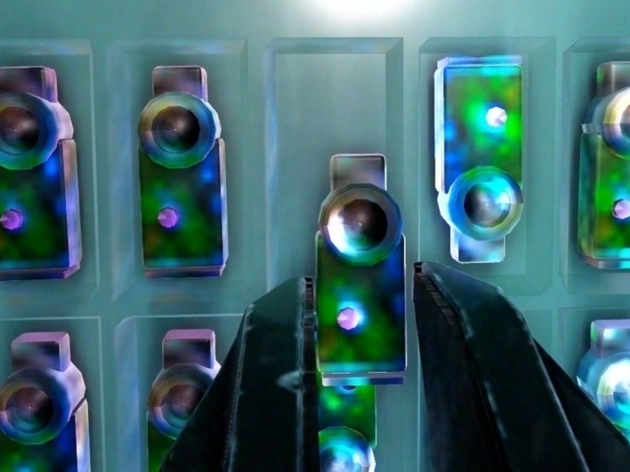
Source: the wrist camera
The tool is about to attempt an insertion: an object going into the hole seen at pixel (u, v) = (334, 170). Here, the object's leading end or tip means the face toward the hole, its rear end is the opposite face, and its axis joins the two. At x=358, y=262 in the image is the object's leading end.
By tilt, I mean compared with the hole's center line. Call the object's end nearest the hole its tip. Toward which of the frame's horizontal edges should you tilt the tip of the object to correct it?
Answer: Toward the top edge
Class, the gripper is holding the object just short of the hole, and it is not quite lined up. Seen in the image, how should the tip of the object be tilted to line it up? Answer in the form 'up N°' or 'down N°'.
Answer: up 3°
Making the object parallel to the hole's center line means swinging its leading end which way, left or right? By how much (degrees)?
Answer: 1° left
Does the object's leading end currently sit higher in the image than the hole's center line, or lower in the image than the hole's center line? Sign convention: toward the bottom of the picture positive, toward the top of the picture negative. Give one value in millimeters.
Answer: +13.9
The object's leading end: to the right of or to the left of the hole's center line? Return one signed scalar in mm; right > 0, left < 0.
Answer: +3.5
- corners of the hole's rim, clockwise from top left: x=262, y=37, x=403, y=36, x=403, y=298, x=266, y=300
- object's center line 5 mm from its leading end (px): x=360, y=266
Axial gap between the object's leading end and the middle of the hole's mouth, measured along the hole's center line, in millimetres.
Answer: Hard to tell when looking along the axis: roughly 0 to 9 mm. A look from the side would settle it.
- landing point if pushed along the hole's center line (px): x=356, y=258
